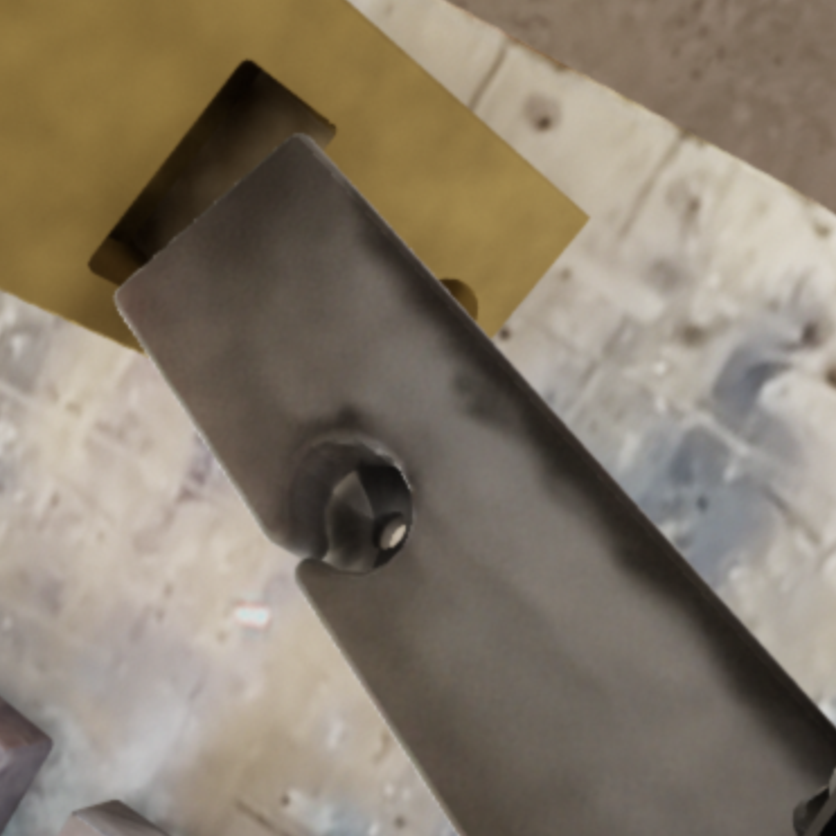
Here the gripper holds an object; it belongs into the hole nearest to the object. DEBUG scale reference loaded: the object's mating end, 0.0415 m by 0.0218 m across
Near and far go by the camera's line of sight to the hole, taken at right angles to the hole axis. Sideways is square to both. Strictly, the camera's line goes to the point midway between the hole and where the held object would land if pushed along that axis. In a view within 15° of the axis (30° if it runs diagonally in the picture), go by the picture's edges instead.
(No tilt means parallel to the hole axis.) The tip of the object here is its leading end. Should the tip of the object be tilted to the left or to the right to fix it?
The tip should be tilted to the left.

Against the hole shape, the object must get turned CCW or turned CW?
CCW

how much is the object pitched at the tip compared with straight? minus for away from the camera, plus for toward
+2°

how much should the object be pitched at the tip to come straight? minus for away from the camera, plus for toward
-2°

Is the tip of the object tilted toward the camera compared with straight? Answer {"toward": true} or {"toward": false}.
{"toward": true}

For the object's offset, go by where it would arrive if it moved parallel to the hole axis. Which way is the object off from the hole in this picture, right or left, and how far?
Left, 3 mm

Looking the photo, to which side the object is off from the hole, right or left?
Left
